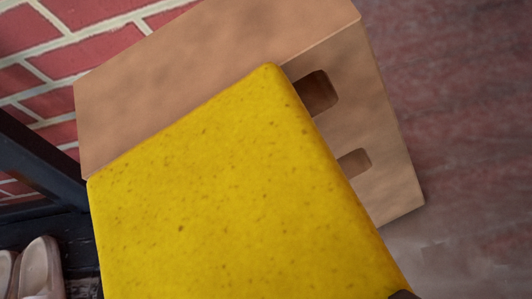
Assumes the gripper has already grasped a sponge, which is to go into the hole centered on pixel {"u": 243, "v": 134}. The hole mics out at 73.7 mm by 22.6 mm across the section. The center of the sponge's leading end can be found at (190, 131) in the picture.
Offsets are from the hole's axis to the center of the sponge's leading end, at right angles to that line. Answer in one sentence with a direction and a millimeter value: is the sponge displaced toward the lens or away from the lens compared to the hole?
It is displaced 16.6 mm toward the lens.
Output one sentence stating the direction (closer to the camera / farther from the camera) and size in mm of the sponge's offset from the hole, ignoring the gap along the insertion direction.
The sponge is 16.6 mm closer to the camera.
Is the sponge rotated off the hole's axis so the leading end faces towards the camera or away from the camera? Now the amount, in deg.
0 deg
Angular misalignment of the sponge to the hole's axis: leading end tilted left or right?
left
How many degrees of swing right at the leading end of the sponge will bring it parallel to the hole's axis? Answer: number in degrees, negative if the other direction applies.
3
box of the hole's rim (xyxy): [141, 65, 341, 192]
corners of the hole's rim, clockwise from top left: (141, 169), (323, 65), (341, 101), (176, 192)
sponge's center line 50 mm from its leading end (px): (239, 267)
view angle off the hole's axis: 52 deg
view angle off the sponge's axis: 49 deg
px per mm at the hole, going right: 2.7
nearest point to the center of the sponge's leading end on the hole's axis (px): (246, 144)
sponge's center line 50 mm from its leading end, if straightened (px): (230, 271)
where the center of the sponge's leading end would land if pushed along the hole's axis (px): (187, 121)
